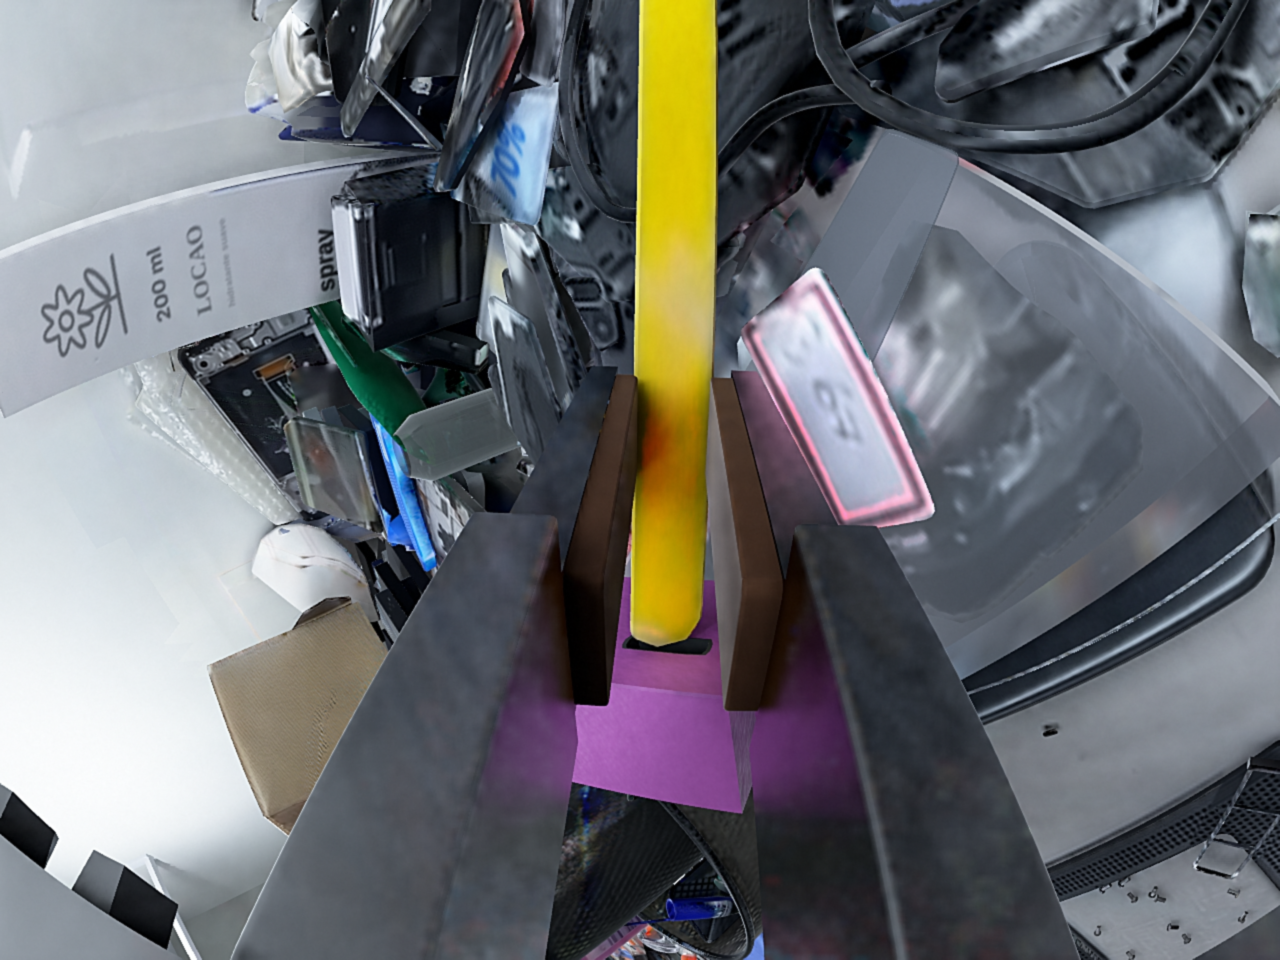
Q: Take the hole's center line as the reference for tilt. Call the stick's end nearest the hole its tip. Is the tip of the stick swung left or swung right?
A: It's swung left.

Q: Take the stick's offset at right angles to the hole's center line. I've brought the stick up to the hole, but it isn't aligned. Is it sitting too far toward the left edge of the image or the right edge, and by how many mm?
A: The left edge, 0.6 mm

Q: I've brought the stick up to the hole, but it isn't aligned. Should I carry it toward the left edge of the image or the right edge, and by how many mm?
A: The right edge, 0.6 mm

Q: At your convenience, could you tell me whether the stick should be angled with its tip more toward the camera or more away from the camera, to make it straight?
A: Toward

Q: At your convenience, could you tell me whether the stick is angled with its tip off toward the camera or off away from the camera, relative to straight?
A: Away

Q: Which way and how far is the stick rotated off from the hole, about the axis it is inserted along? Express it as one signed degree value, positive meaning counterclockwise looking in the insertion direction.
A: +26°

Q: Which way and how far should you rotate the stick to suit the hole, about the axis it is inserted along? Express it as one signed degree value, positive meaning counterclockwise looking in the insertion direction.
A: -26°
